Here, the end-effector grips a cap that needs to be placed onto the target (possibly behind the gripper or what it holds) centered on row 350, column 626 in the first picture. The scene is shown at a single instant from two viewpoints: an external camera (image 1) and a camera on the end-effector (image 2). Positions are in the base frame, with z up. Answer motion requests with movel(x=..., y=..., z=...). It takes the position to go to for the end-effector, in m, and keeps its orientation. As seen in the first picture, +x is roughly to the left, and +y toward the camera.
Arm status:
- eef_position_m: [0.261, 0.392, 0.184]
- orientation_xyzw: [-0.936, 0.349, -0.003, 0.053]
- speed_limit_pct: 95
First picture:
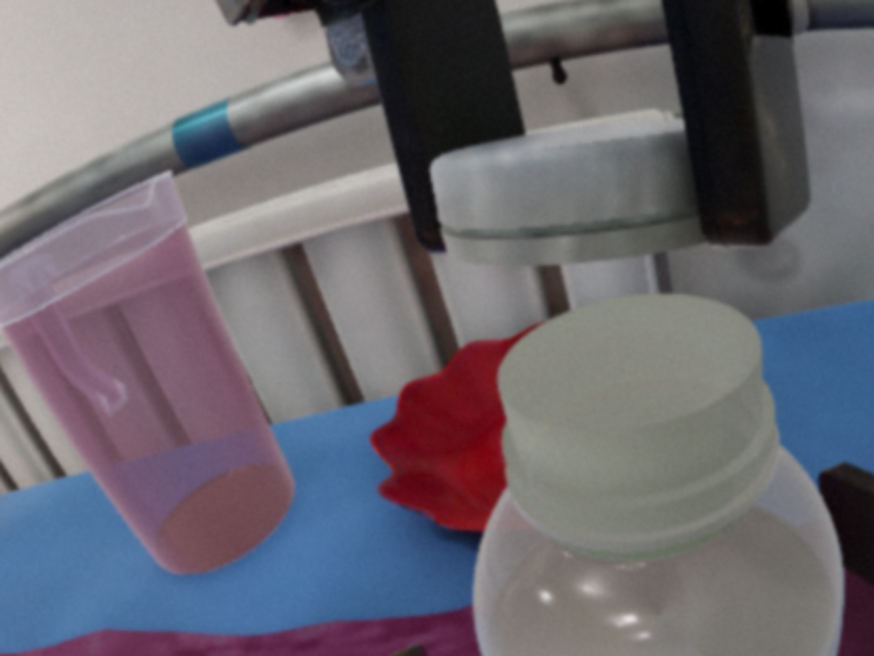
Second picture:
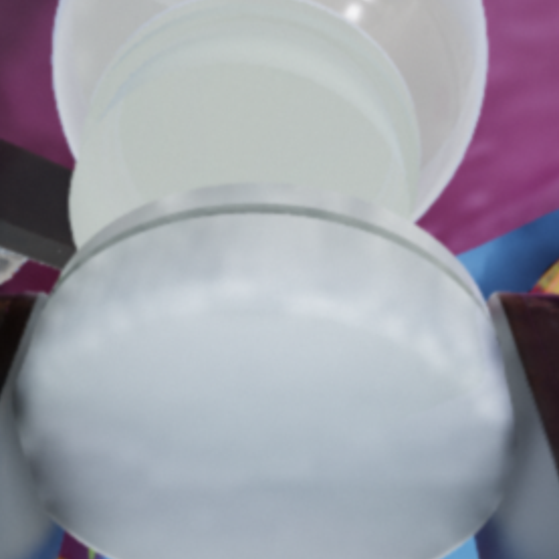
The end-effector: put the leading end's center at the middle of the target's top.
movel(x=0.261, y=0.398, z=0.168)
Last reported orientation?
[-0.936, 0.349, -0.003, 0.053]
